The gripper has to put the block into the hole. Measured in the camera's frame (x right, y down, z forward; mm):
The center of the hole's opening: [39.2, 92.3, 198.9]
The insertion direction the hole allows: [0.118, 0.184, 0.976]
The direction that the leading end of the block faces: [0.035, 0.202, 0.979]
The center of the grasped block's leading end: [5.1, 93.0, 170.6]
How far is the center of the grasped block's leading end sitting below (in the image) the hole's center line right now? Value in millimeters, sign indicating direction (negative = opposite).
5.9
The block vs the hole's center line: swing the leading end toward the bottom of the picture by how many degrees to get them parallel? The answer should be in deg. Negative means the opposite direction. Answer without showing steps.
-1
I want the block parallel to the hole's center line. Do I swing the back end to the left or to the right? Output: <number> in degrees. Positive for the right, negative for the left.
-5
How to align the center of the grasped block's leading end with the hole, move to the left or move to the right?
Right
